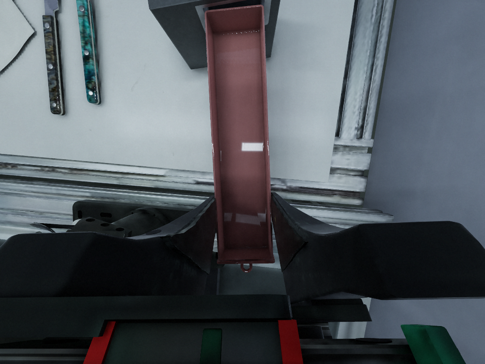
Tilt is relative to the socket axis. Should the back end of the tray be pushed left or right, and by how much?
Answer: Right, 3°
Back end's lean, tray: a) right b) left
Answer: b
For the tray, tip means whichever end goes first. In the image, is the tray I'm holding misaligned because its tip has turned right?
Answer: Yes
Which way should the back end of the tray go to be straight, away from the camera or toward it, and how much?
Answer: Away from the camera, 4 degrees.
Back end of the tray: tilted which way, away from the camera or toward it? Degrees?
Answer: Toward the camera, 4°
